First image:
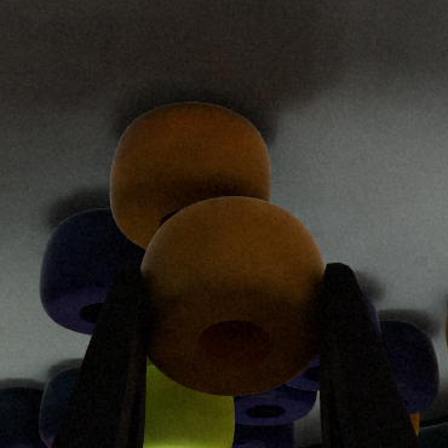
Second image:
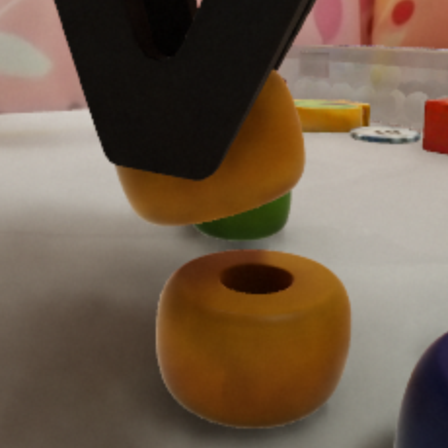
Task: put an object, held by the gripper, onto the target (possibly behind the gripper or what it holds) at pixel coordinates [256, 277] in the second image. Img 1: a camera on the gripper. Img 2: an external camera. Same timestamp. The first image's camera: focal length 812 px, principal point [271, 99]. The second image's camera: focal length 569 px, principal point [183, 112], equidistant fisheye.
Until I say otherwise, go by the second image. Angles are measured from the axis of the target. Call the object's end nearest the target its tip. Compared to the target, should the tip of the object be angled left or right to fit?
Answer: Left.
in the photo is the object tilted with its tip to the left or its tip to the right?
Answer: right
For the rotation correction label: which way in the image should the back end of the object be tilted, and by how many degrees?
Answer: Right, 16°
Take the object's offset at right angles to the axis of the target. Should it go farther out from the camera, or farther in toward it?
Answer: Farther in toward the camera, 9 mm.
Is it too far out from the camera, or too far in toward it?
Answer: Too far out from the camera, 9 mm.
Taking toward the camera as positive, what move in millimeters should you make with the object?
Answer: 9 mm
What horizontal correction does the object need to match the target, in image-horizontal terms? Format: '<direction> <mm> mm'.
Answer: right 5 mm
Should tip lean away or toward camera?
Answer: away
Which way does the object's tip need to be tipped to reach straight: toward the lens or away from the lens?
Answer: Away from the lens, by 4°.
